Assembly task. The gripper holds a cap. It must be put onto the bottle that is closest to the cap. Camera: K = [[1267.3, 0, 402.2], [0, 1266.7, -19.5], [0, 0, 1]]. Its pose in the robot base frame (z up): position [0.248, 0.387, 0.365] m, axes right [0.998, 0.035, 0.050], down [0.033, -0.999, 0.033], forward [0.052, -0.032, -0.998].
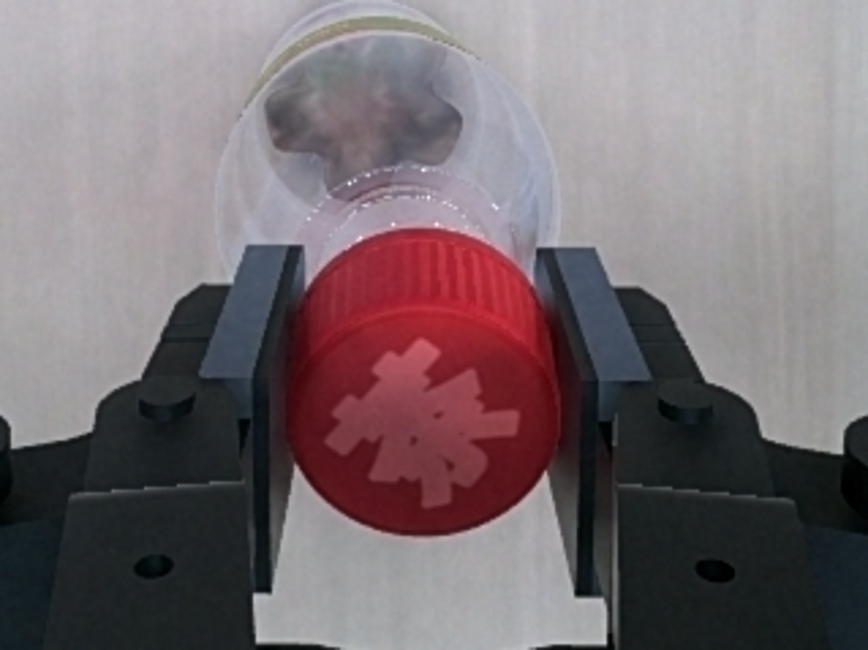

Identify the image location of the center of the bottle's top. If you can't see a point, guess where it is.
[413, 319]

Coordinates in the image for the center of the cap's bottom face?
[420, 341]

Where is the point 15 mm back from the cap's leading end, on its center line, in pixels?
[422, 421]

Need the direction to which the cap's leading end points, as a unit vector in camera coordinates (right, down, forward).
[0.00, -0.27, 0.96]

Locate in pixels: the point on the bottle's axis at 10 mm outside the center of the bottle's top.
[418, 344]

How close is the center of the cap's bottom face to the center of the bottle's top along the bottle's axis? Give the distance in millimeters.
11 mm

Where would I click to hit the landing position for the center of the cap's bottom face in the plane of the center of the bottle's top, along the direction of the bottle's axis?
[414, 313]

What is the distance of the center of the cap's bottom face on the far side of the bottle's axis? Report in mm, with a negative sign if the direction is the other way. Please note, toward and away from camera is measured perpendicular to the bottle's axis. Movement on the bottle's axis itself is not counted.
-1

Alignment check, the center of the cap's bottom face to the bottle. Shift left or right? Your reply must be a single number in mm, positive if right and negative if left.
0

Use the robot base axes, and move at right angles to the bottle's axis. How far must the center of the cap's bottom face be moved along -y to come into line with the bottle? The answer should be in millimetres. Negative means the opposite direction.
1

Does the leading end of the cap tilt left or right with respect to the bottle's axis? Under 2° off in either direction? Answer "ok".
Right

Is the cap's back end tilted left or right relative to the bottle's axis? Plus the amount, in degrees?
Left, 5.7°

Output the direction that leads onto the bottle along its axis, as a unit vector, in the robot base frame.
[0.00, 0.00, -1.00]

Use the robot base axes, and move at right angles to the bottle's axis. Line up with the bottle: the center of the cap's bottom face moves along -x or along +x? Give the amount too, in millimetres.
0 mm

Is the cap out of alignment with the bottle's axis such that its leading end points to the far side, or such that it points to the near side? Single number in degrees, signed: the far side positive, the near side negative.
-13.2

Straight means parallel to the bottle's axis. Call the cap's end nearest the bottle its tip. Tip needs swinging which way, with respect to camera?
Away from the camera.

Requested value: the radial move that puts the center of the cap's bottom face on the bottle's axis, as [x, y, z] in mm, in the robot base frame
[-0.1, -0.7, 0.0]

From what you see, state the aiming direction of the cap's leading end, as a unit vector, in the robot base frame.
[0.04, 0.24, -0.97]

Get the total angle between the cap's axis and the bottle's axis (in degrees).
14.3°
